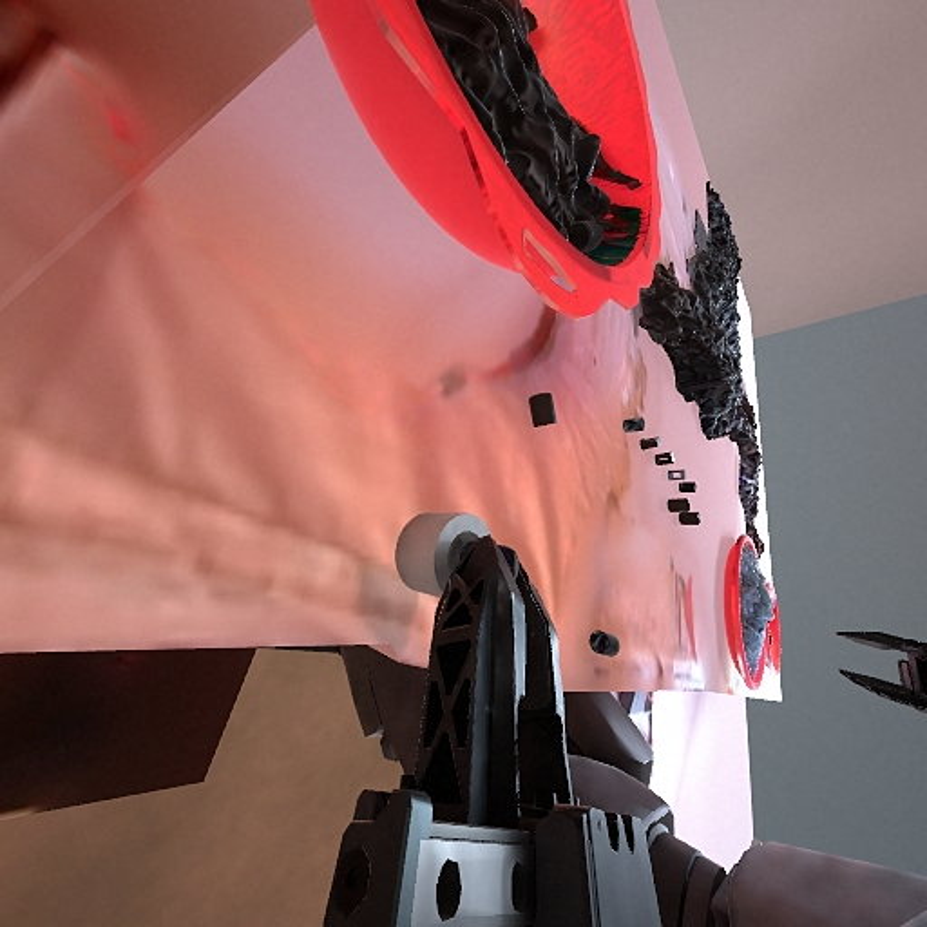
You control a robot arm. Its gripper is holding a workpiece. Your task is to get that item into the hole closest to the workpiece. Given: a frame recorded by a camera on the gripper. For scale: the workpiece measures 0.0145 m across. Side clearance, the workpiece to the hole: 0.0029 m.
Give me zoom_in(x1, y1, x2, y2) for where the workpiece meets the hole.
zoom_in(380, 470, 570, 660)
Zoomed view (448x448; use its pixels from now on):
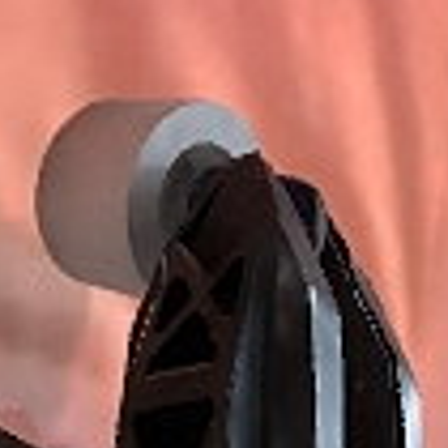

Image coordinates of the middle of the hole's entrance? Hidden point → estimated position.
[203, 203]

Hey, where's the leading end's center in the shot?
[217, 207]

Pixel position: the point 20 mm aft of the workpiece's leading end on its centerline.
[308, 228]

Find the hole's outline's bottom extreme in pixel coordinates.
[195, 266]

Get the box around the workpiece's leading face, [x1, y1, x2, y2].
[185, 164, 246, 252]

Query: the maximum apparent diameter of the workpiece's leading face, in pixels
89 px

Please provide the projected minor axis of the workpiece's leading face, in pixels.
60 px

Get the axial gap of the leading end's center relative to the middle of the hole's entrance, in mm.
1.2 mm

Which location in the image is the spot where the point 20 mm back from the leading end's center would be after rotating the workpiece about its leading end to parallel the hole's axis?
[309, 220]

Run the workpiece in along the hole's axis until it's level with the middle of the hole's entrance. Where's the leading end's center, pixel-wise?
[212, 207]

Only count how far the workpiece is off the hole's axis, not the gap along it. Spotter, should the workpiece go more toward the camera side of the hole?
Yes

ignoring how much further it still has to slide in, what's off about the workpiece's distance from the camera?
it's too far

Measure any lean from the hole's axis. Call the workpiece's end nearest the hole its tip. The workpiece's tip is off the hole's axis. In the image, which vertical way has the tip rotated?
Up

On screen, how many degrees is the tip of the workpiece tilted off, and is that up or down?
3°, up

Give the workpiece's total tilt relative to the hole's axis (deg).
3°
